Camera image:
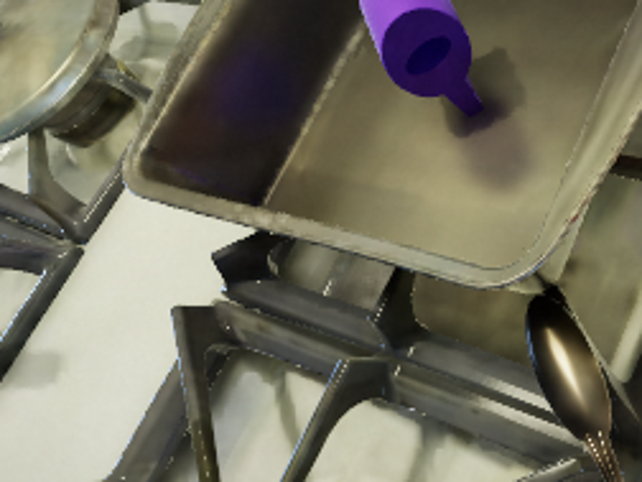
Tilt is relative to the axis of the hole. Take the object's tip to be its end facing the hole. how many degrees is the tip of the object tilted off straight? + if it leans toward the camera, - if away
+3°
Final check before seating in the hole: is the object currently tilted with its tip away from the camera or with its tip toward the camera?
It is tilted with its tip 3° toward the camera.
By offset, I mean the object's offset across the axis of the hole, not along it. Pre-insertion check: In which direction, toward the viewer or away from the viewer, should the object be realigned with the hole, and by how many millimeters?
Toward the viewer, 11 mm
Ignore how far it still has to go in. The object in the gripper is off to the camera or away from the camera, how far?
Away from the camera, 11 mm.
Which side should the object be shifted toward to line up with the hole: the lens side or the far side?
the lens side
